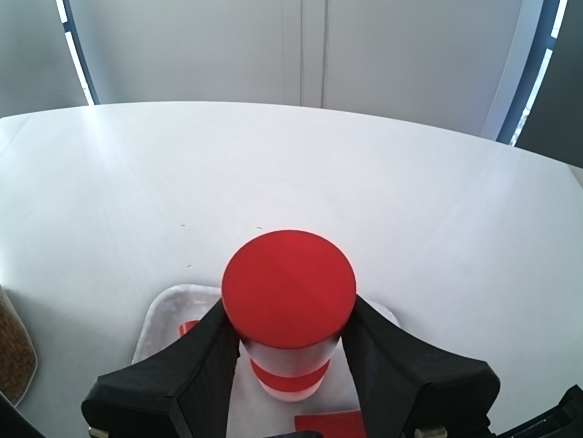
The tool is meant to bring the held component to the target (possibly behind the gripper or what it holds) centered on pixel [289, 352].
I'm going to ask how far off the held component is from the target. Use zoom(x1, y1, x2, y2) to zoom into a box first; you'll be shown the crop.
zoom(200, 228, 410, 438)
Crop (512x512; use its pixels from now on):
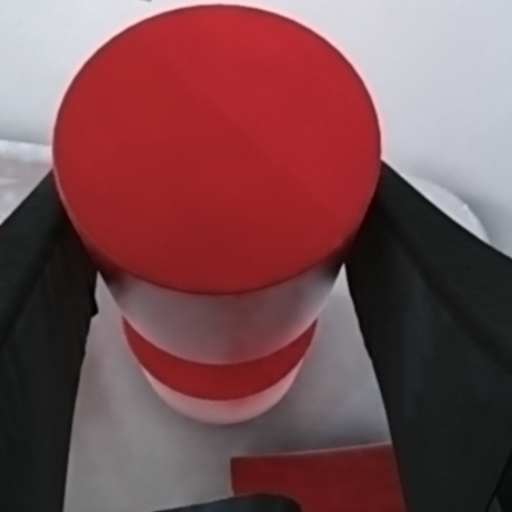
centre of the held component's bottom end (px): (220, 252)
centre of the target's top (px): (219, 304)
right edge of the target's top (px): (319, 299)
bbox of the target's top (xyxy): [121, 214, 318, 399]
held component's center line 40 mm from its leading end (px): (217, 161)
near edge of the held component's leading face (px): (225, 364)
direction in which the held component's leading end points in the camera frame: [0.01, 0.65, 0.76]
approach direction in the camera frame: [0.01, 0.66, 0.75]
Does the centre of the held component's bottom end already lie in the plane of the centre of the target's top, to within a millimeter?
no
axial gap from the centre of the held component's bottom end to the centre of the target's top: 28.3 mm
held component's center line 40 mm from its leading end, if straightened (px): (218, 158)
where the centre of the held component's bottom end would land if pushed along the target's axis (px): (222, 293)
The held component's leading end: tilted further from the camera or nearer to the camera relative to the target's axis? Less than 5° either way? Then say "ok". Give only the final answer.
ok
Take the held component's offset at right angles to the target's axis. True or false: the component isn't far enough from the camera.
False
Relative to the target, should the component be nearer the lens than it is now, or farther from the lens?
Nearer
